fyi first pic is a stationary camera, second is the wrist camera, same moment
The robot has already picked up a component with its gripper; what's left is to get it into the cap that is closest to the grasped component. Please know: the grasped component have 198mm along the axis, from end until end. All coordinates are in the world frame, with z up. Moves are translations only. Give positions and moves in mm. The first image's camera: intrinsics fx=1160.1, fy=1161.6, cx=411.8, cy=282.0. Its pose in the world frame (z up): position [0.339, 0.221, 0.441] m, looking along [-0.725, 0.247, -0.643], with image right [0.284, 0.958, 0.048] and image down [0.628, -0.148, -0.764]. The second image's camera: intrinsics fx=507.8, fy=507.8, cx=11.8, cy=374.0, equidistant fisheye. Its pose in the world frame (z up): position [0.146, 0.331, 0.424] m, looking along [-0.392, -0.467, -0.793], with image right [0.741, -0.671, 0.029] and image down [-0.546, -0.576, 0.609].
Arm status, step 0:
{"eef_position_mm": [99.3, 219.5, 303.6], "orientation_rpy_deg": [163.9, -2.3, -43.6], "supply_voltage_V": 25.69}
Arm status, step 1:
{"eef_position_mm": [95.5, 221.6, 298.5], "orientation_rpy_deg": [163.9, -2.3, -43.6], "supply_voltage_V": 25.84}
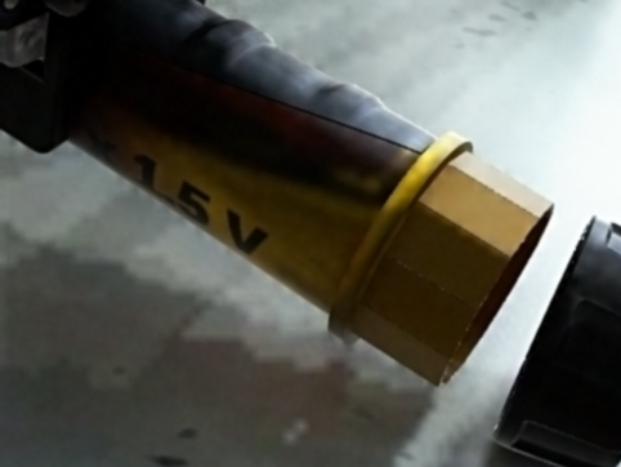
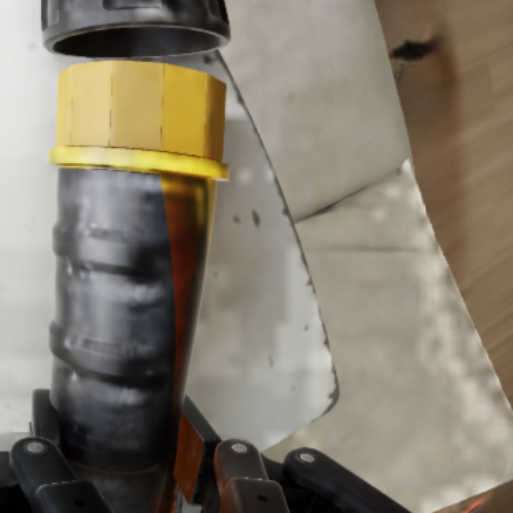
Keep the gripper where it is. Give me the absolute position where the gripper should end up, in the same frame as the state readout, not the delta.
[95.5, 221.6, 298.5]
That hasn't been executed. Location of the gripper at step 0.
[99.3, 219.5, 303.6]
